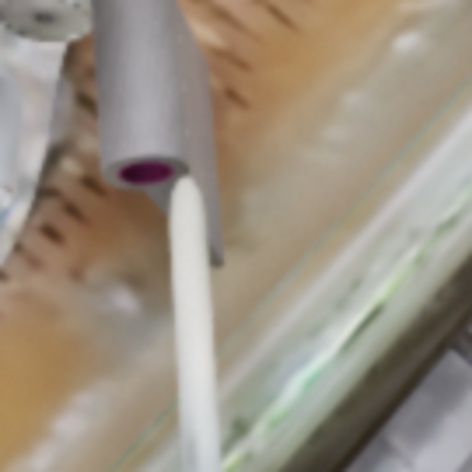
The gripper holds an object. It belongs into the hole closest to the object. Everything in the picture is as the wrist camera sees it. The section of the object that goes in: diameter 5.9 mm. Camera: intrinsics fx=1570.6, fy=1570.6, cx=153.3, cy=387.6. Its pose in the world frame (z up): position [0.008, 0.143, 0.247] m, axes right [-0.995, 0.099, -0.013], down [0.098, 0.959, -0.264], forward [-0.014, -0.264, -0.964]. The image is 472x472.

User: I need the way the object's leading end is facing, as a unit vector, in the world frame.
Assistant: [-0.05, -1.00, -0.08]
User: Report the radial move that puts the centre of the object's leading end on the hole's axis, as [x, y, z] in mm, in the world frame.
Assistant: [6.3, -0.2, -3.2]
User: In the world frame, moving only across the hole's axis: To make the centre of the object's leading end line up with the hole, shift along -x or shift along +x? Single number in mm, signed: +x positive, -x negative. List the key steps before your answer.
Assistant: Move right ≈ -6.4 mm, along [-1.00, 0.04, 0.02]
Move to the far side ≈ 3.1 mm, along [-0.02, 0.00, -1.00]
x: -6.4 × -1.0 + 3.1 × -0.02 = 6.3 mm
Final answer: +6.3
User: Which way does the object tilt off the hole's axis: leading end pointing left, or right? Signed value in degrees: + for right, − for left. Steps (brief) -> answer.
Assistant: Leading end at (185, 178)
30 mm back along its center line: (195, 352)
If it were straight, that would be at (198, 356)
The difference has a component of 2.8 px left
At about 6.45 px/mm, that's 2.8 / 6.45 = 0.4 mm
Its tail end leans asin(0.4 / 30) = 1° that way, so its leading end points right
Final answer: +1
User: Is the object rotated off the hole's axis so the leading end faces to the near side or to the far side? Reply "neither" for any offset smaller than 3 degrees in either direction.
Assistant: Far side
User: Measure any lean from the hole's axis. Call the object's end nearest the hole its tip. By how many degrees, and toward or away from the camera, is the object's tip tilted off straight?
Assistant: 5 degrees, away from the camera.
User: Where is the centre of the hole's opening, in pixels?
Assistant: (145, 173)
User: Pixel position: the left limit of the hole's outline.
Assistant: (121, 174)
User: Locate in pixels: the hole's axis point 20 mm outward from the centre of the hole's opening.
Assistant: (153, 289)
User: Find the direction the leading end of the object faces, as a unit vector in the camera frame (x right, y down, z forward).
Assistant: [-0.05, -0.94, 0.34]
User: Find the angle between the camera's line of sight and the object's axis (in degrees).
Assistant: 63
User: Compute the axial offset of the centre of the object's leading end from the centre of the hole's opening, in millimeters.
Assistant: 2.7
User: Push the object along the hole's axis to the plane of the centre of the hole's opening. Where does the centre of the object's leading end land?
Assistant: (184, 162)
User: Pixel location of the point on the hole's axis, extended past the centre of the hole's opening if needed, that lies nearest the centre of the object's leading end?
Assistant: (146, 188)
